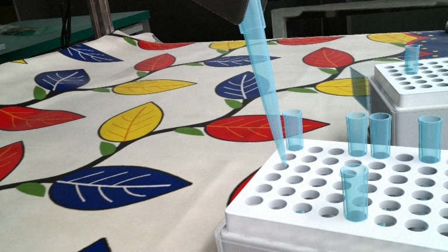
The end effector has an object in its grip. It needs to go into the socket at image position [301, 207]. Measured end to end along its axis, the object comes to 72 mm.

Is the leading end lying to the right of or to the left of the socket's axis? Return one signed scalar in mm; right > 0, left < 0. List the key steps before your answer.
Leading end at (284, 165), socket at (301, 207)
Gap along the axis ≈ 20.3 mm
Pushed straight in, it lands at (288, 211)
Its miss has a component of 13.2 px left
Scale that way ≈ 2.57 px/mm
Offset = 13.2 / 2.57 = 5.1 mm
=> -5.1

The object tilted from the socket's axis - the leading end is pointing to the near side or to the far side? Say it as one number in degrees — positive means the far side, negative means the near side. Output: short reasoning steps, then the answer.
Leading end at (284, 165)
50 mm back along its center line: (254, 36)
If it were straight, that would be at (273, 32)
The difference has a component of 0.0 px to the far side
At about 0.56 px/mm, that's 0.0 / 0.56 = 0.0 mm
Its tail end leans asin(0.0 / 50) = 0° that way
=> 0

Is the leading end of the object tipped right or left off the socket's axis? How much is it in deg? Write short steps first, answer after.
Leading end at (284, 165)
50 mm back along its center line: (254, 36)
If it were straight, that would be at (273, 32)
The difference has a component of 19.1 px left
At about 2.97 px/mm, that's 19.1 / 2.97 = 6.4 mm
Its tail end leans asin(6.4 / 50) = 7° that way, so its leading end points right
=> 7 degrees right

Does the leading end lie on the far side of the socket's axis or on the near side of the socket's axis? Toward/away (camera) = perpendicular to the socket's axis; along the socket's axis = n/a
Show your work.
Leading end at (284, 165), socket at (301, 207)
Gap along the axis ≈ 20.3 mm
Pushed straight in, it lands at (288, 211)
Its miss has a component of 3.4 px to the near side
Scale that way ≈ 1.38 px/mm
Offset = 3.4 / 1.38 = 2.5 mm
=> near side
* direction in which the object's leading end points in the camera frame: [0.25, 0.91, 0.34]
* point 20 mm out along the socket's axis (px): (298, 162)
